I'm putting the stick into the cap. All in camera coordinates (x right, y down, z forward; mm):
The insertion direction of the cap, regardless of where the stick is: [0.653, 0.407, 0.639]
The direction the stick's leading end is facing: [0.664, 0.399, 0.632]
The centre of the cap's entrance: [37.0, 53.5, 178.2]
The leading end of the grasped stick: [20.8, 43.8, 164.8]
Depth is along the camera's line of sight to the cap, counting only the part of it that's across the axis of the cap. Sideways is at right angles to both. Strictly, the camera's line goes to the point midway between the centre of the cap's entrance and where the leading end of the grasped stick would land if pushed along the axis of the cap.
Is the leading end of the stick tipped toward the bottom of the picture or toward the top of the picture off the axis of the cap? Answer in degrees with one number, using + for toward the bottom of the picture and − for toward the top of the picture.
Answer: -1
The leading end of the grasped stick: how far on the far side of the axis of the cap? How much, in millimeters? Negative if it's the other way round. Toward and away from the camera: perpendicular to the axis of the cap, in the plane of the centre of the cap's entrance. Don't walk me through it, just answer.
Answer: 1.8
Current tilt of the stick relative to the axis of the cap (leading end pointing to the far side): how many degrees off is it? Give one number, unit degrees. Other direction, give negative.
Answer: -1
